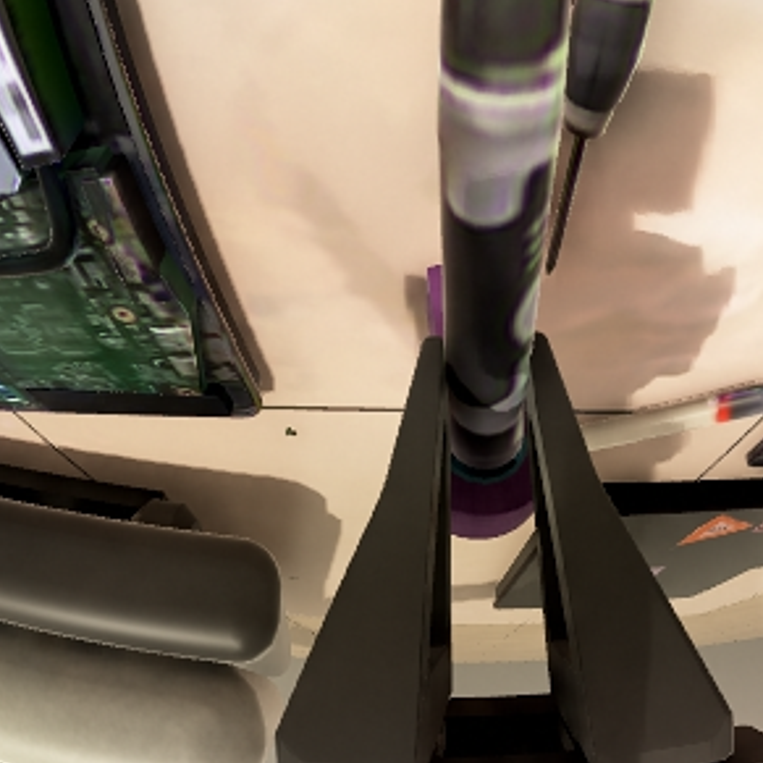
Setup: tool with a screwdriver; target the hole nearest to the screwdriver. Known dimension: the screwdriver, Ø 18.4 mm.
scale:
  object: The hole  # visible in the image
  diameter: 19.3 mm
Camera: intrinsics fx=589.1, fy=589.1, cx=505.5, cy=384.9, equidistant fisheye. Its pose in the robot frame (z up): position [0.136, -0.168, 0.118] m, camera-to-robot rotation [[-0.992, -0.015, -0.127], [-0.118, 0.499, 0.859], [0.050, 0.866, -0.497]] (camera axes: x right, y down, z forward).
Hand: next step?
Swing the screwdriver's back end 4° to the right, pivoting on its leading end. Then guide it straight in.

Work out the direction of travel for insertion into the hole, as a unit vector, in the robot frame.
[0.00, 1.00, 0.00]

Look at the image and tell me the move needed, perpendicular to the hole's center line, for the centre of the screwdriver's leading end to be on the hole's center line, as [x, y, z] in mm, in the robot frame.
[0.2, 0.0, 0.0]

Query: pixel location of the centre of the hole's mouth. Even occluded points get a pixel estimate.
[483, 441]

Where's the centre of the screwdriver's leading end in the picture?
[485, 436]

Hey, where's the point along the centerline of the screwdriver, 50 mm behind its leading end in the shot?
[489, 309]

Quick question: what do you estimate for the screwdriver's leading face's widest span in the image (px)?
75 px

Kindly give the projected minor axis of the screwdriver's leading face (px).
67 px

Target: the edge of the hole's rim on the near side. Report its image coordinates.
[475, 478]

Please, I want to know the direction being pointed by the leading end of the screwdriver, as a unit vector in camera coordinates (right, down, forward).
[-0.05, 0.51, 0.86]

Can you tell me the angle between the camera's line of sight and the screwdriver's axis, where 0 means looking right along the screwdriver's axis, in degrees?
25°

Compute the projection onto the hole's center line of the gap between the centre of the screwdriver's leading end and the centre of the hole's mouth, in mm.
3.1 mm

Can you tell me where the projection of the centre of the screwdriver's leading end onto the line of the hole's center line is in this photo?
[484, 436]

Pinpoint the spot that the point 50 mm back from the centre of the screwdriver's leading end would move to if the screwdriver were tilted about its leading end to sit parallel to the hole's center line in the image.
[510, 311]

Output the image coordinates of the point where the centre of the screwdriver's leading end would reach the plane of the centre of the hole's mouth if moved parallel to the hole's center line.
[484, 441]
